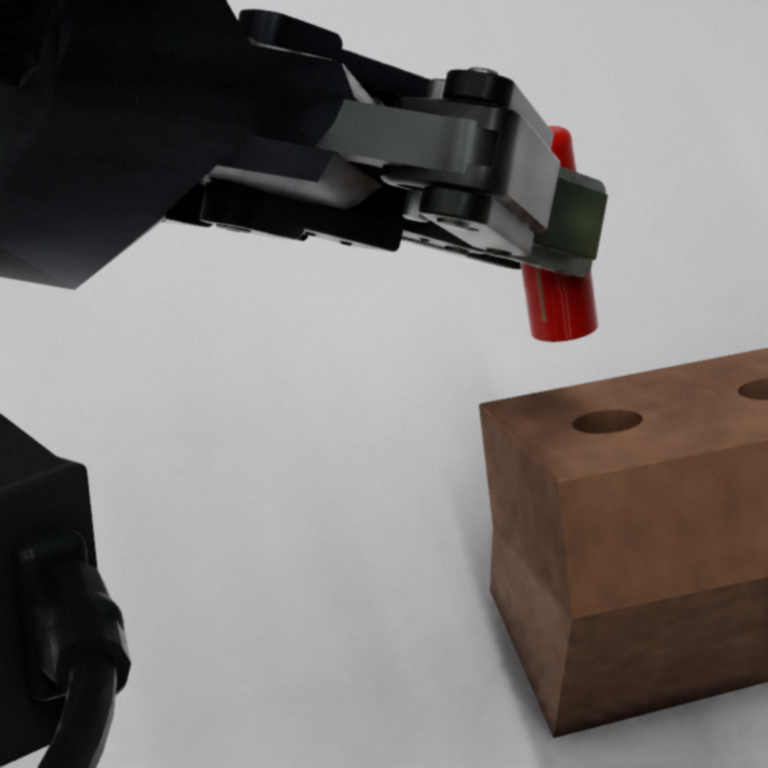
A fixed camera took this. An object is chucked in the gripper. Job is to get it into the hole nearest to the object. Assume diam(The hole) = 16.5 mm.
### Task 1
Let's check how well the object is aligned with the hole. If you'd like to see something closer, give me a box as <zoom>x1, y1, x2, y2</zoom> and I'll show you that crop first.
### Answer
<zoom>450, 190, 720, 460</zoom>
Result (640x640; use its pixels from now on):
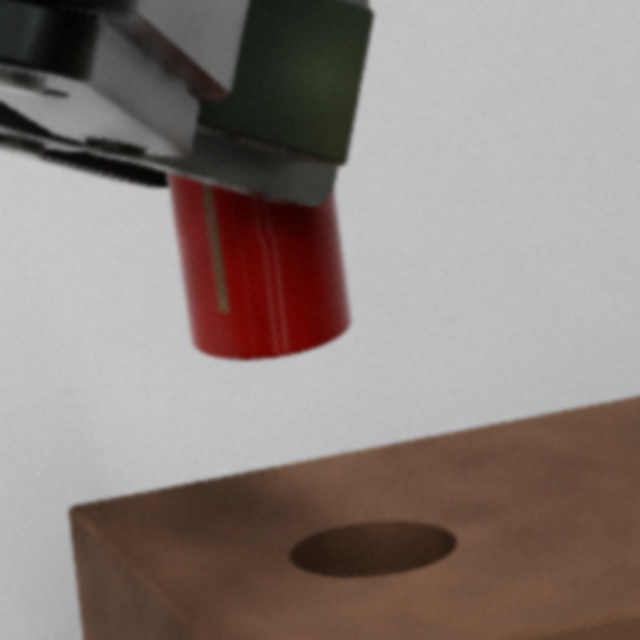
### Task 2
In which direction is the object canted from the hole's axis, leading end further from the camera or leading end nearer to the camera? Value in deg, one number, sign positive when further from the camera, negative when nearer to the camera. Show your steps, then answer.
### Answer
If it were straight, the object would be seen about 74° from end-on
It's seen about 71° from end-on
Its back end leans 74 - 71 = 3° nearer to the camera, so its leading end points further from the camera
Answer: 3
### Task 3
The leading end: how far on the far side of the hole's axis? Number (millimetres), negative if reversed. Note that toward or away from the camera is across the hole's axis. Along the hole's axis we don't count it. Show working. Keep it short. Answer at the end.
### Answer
Leading end at (272, 332), hole at (372, 549)
Gap along the axis ≈ 25.2 mm
Pushed straight in, it lands at (297, 581)
Its miss has a component of 25.4 px nearer to the camera
Scale that way ≈ 3.34 px/mm
Offset = 25.4 / 3.34 = 7.6 mm
Answer: -7.6
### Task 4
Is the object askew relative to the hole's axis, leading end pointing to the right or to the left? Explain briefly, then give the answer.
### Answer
Leading end at (272, 332)
10 mm back along its center line: (257, 233)
If it were straight, that would be at (261, 232)
The difference has a component of 4.0 px to the left
At about 10.6 px/mm, that's 4.0 / 10.6 = 0.4 mm
Its back end leans asin(0.4 / 10) = 2° that way, so its leading end points to the right
Answer: Right
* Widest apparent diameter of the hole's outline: 168 px
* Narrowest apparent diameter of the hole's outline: 54 px
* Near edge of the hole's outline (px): (375, 576)
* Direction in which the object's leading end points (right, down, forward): [0.17, 0.93, 0.33]
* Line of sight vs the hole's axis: 71°
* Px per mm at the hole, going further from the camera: 3.3
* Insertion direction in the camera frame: [0.12, 0.95, 0.29]
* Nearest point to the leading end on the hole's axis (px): (349, 303)
